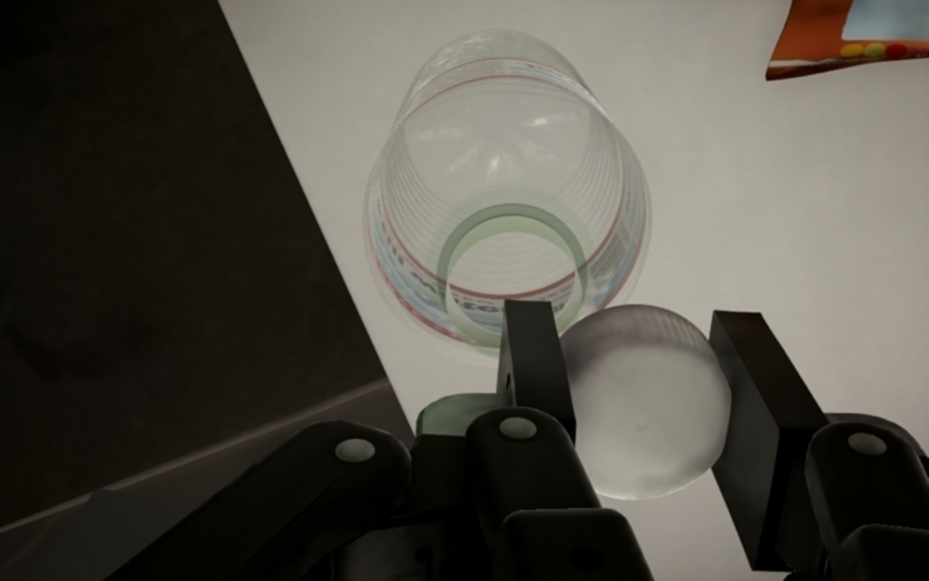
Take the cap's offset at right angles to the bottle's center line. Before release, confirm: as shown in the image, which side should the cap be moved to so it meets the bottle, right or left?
Left
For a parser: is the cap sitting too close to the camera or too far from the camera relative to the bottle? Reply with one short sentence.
It is too far from the camera.
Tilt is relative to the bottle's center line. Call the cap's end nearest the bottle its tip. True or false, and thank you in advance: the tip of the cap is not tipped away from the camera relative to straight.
True
